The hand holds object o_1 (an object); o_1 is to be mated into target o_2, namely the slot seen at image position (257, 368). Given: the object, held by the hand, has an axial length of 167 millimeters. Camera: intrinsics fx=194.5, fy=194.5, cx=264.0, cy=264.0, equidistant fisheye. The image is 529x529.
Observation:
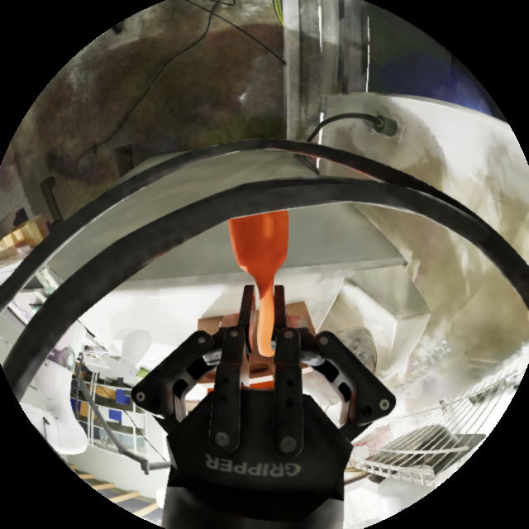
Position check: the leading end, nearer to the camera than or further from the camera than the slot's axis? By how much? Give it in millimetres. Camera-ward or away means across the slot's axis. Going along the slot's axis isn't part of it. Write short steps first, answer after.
Leading end at [269, 354], slot at [257, 368]
Gap along the axis ≈ 14.6 mm
Pushed straight in, it lands at [270, 358]
Its miss has a component of 7.2 px further from the camera
Scale that way ≈ 0.8 px/mm
Offset = 7.2 / 0.8 = 9.0 mm
So: further, 9.0 mm
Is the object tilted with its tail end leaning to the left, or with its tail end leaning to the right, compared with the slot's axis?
right
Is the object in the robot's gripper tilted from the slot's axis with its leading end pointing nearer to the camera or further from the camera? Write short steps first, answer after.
Leading end at [269, 354]
50 mm back along its center line: [267, 327]
If it were straight, that would be at [267, 335]
The difference has a component of 8.3 px further from the camera
At about 1.0 px/mm, that's 8.3 / 1.0 = 8.3 mm
Its tail end leans asin(8.3 / 50) = 10° that way, so its leading end points nearer to the camera
So: nearer
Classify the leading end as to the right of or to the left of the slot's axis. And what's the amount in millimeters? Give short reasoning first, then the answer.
Leading end at [269, 354], slot at [257, 368]
Gap along the axis ≈ 14.6 mm
Pushed straight in, it lands at [270, 358]
Its miss has a component of 15.3 px to the right
Scale that way ≈ 0.87 px/mm
Offset = 15.3 / 0.87 = 17.6 mm
So: right, 17.6 mm
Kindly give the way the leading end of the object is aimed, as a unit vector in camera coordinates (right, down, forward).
[0.06, 0.82, 0.57]
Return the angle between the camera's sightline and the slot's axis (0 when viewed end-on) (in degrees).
16°
